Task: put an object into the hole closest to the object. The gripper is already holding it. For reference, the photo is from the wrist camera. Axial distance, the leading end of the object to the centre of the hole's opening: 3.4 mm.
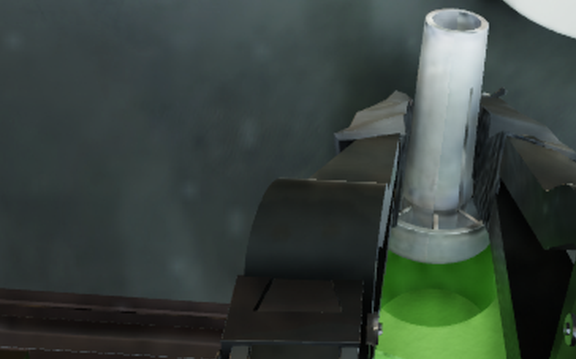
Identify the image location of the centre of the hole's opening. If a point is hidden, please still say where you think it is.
[434, 265]

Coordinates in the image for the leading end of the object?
[432, 224]

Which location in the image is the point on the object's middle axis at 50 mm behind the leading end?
[454, 44]

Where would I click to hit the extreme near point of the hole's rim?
[431, 327]

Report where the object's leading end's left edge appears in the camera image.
[368, 219]

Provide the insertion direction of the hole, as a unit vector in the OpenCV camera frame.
[-0.05, 0.76, 0.65]

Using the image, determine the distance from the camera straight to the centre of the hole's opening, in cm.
19.5 cm

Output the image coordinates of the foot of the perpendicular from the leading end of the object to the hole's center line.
[434, 256]

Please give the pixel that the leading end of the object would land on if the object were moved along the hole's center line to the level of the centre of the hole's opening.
[431, 233]

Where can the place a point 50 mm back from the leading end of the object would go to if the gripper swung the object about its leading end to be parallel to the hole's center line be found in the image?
[438, 68]

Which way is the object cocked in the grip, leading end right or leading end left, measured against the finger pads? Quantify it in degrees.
Right, 1°

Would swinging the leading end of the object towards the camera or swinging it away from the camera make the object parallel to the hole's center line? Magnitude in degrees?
Away, 12°

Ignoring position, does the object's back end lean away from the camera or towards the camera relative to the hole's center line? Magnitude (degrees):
Away, 12°

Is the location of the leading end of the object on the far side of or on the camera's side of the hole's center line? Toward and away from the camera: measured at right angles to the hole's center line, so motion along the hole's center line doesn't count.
Far side

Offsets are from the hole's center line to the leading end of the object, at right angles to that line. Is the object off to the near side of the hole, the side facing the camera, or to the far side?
far

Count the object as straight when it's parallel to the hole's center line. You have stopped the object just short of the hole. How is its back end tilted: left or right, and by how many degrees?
Right, 4°
